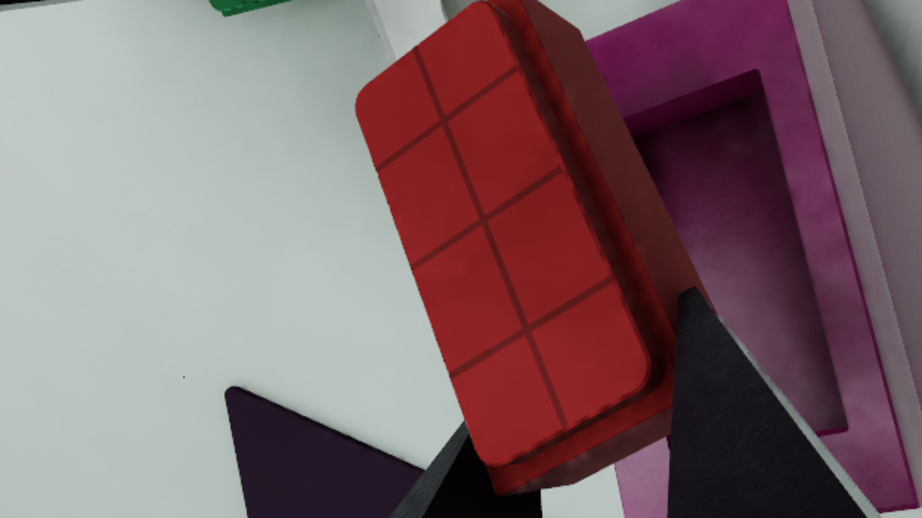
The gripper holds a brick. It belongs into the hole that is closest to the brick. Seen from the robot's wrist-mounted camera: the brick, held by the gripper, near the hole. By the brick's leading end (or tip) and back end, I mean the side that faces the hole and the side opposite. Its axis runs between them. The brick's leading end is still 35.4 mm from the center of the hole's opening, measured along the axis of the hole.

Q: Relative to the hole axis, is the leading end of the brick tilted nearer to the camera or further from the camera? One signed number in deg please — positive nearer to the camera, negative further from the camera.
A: -1
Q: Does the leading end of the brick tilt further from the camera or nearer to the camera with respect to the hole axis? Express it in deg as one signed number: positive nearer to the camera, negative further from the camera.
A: -1
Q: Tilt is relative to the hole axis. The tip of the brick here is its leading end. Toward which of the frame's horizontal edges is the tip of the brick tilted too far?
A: Toward the bottom edge
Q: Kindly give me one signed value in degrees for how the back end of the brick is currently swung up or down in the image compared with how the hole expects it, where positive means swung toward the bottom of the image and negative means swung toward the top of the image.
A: -5°
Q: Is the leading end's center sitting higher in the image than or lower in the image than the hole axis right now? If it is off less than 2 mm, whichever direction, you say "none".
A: none
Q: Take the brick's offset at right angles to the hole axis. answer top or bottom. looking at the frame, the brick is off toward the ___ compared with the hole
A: top
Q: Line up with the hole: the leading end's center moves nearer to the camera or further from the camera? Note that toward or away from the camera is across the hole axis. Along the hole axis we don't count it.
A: Nearer
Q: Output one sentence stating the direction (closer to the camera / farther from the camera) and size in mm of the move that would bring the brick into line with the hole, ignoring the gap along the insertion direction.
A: Move it 8.7 mm closer to the camera.
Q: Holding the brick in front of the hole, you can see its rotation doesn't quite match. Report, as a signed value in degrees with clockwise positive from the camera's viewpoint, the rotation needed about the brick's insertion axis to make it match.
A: +15 degrees
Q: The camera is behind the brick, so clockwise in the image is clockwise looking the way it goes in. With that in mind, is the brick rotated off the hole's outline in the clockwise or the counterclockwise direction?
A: It's rotated off in the counterclockwise direction.
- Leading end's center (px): [574, 246]
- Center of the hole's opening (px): [714, 266]
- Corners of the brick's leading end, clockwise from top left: [432, 132], [578, 26], [754, 390], [570, 486]
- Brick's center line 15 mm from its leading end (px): [521, 231]
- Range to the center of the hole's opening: 16.8 cm
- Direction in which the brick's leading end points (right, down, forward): [0.46, 0.16, 0.87]
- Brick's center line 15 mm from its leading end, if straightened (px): [518, 240]
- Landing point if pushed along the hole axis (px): [671, 257]
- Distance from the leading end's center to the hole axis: 8.7 mm
